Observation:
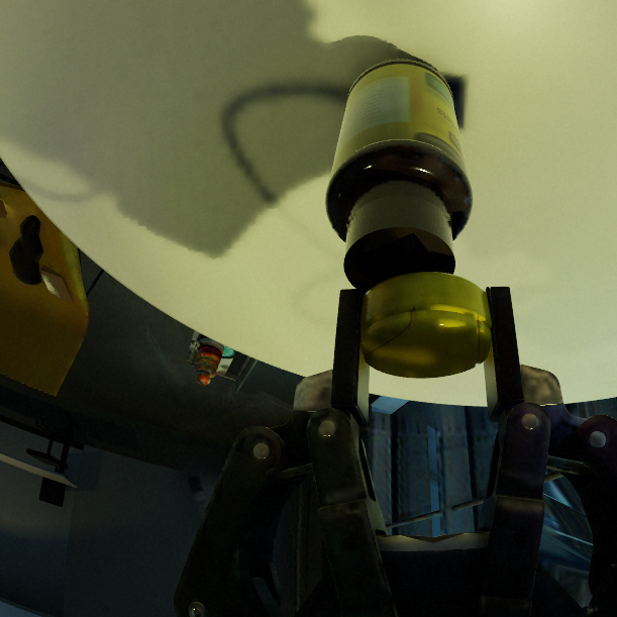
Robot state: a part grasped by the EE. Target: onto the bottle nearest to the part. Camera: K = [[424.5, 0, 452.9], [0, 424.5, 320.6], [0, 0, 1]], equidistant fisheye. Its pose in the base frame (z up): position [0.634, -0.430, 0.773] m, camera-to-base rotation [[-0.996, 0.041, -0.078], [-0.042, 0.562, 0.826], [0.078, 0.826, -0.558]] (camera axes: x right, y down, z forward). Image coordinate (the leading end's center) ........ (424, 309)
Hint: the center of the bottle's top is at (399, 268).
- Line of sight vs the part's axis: 60°
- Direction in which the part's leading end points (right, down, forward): [-0.07, -0.88, 0.48]
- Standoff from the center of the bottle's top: 4.9 mm
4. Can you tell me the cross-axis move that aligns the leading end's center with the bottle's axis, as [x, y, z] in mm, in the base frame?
[7.1, -14.1, 0.0]
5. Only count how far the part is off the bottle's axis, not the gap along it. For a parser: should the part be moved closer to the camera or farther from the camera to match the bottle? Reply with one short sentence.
It should be moved closer to the camera.
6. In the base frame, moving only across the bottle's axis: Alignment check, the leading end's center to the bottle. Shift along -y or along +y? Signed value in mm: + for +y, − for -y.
-14.1
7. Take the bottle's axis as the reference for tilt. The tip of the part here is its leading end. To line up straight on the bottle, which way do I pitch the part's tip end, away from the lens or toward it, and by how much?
Away from the lens, 5°
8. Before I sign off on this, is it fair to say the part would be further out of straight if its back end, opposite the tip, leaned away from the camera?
Yes
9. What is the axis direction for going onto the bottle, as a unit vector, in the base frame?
[0.00, 0.00, -1.00]
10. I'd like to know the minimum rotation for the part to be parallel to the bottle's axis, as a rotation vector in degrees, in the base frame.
[5, 0, 0]
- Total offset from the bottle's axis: 15.8 mm
